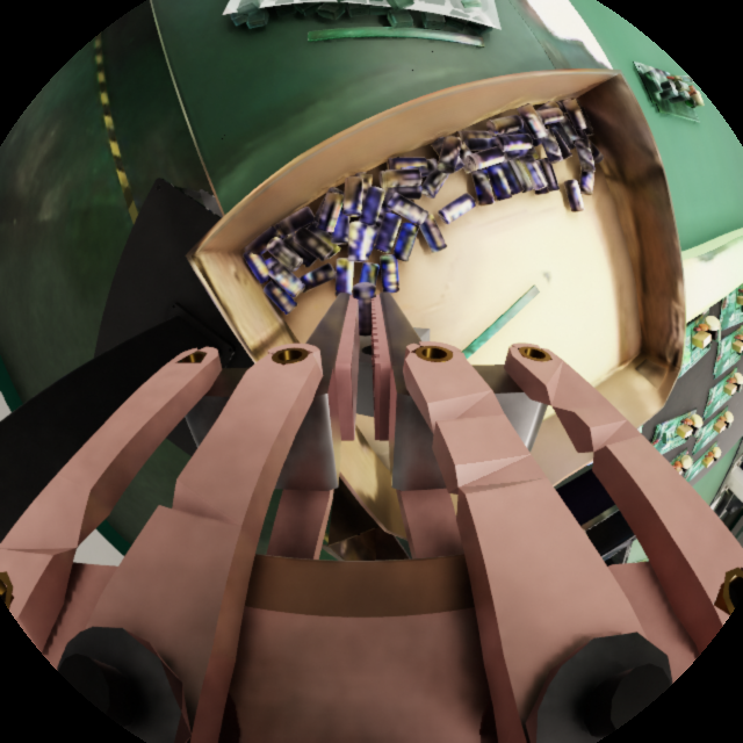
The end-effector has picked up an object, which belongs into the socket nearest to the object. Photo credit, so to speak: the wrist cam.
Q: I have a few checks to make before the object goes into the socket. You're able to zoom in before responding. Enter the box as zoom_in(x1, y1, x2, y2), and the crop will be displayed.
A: zoom_in(320, 240, 440, 360)
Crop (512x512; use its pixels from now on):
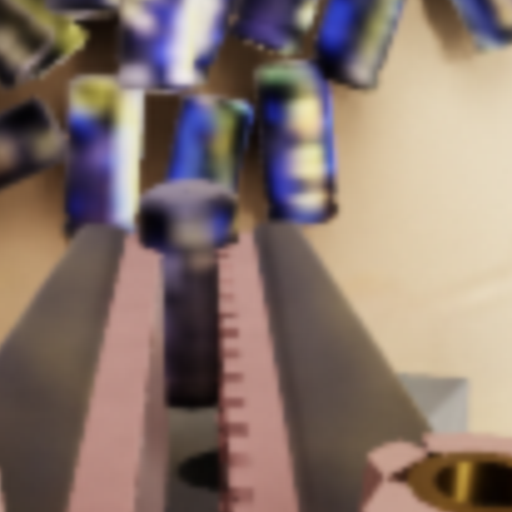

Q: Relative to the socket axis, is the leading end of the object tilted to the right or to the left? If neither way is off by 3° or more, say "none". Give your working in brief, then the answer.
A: Leading end at (193, 393)
10 mm back along its center line: (190, 286)
If it were straight, that would be at (186, 280)
The difference has a component of 3.3 px to the right
At about 11.89 px/mm, that's 3.3 / 11.89 = 0.3 mm
Its tail end leans asin(0.3 / 10) = 2° that way, so its leading end points to the left
Answer: none

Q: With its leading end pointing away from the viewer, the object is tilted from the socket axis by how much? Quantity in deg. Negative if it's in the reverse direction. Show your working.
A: Leading end at (193, 393)
10 mm back along its center line: (190, 286)
If it were straight, that would be at (186, 280)
The difference has a component of 4.1 px toward the viewer
At about 2.29 px/mm, that's 4.1 / 2.29 = 1.8 mm
Its tail end leans asin(1.8 / 10) = 10° that way, so its leading end points away from the viewer
Answer: +10

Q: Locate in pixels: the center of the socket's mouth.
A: (243, 467)

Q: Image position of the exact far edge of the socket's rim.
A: (241, 446)

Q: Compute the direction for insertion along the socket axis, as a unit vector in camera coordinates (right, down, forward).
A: [0.05, 0.91, 0.40]

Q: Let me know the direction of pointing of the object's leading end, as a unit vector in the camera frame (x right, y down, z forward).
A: [0.02, 0.83, 0.56]

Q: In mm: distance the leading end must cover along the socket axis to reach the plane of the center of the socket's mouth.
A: 7.1 mm

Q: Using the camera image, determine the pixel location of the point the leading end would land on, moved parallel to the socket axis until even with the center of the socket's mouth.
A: (198, 470)

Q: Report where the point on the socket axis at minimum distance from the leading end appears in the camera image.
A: (239, 390)
